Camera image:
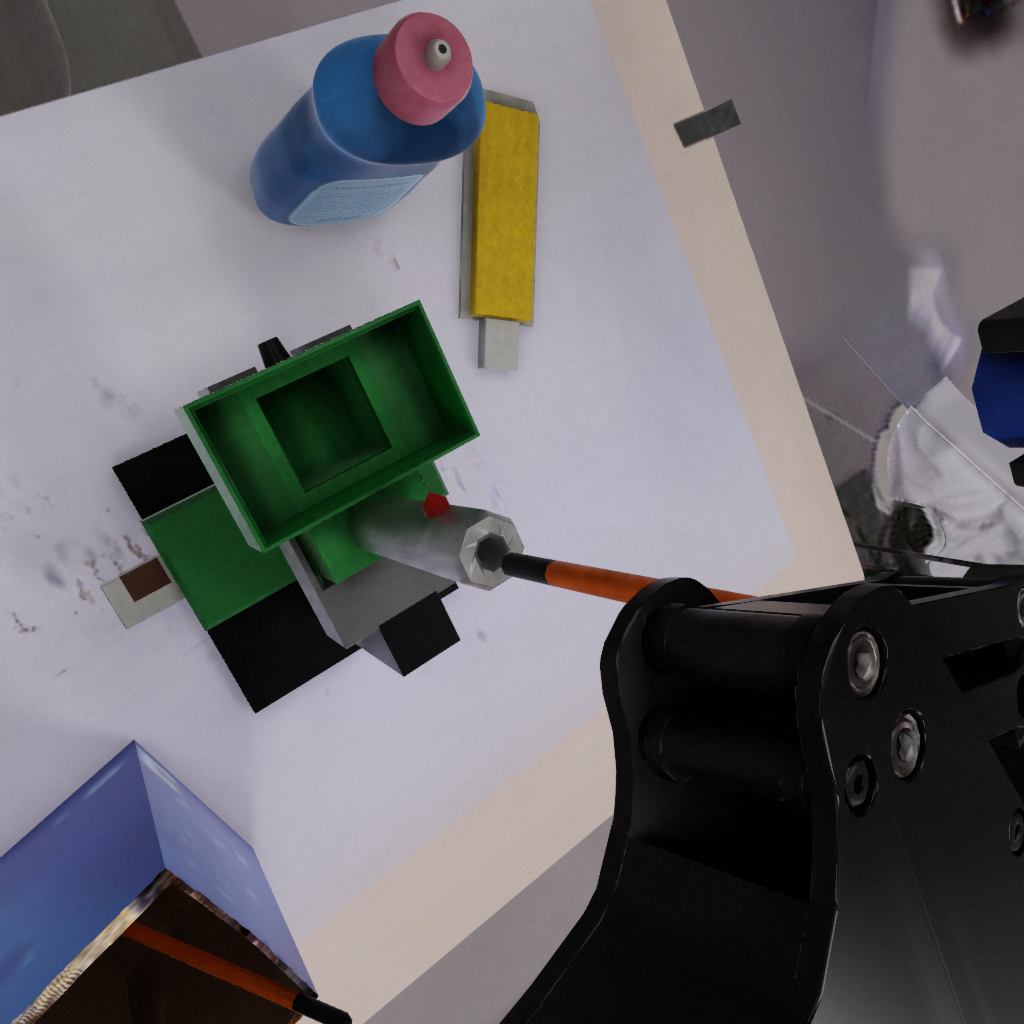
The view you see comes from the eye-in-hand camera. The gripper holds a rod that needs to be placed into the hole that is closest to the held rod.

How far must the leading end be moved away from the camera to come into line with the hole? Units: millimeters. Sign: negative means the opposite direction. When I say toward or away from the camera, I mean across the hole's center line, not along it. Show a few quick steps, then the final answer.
Leading end at [506, 563], hole at [492, 552]
Gap along the axis ≈ 5.8 mm
Pushed straight in, it lands at [498, 561]
Its miss has a component of 8.1 px away from the camera
Scale that way ≈ 2.86 px/mm
Offset = 8.1 / 2.86 = 2.8 mm
Final answer: -2.8
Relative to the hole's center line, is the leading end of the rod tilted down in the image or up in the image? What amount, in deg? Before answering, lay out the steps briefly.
Leading end at [506, 563]
50 mm back along its center line: [604, 583]
If it were straight, that would be at [598, 587]
The difference has a component of 5.1 px up in the image
At about 3.98 px/mm, that's 5.1 / 3.98 = 1.3 mm
Its back end leans asin(1.3 / 50) = 1° that way, so its leading end points down in the image
Final answer: down, 1°
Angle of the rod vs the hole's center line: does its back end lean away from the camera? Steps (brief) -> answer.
If it were straight, the rod would be seen about 29° from end-on
It's seen about 30° from end-on
Its back end leans 30 - 29 = 1° away from the camera, so its leading end points towards the camera
Final answer: yes
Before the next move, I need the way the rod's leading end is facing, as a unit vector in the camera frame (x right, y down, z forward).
[-0.50, -0.05, 0.87]
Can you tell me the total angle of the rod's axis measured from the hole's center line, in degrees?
2°
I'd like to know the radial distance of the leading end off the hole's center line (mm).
3.7 mm
